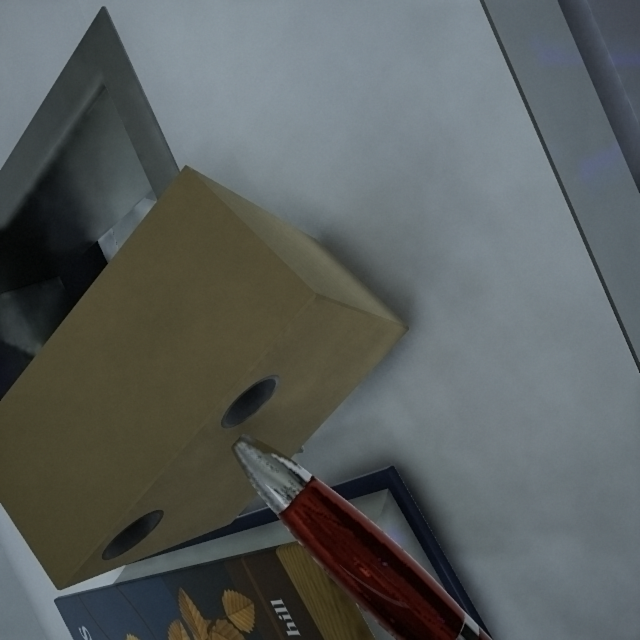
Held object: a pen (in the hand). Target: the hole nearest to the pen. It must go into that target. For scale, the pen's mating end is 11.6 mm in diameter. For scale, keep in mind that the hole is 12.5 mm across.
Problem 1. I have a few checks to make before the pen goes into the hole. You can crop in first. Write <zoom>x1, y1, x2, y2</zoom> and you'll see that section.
<zoom>120, 260, 500, 640</zoom>
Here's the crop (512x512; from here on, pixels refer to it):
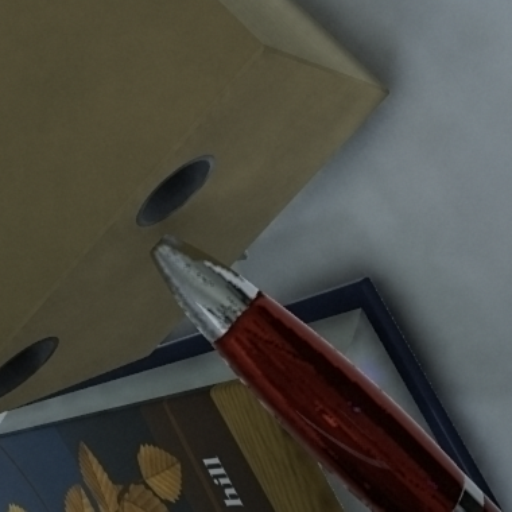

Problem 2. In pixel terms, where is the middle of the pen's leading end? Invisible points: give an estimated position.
(157, 243)

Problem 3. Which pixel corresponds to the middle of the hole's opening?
(176, 191)

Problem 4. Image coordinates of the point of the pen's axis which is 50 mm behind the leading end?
(418, 489)

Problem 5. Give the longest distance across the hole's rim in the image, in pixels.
88 px

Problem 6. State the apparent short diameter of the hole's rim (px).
27 px

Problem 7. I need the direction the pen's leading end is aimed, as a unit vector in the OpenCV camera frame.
[-0.73, -0.68, 0.05]

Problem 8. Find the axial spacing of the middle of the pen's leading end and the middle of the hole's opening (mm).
4 mm

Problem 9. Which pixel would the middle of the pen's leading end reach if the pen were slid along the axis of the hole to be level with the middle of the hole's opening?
(141, 224)

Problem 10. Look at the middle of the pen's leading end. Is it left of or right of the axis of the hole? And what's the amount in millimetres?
Left, 7 mm

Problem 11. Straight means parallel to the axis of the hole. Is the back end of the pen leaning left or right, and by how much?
Right, 6°

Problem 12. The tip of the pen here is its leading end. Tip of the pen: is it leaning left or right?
Left.

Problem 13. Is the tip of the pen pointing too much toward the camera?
Yes

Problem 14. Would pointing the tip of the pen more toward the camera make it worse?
Yes
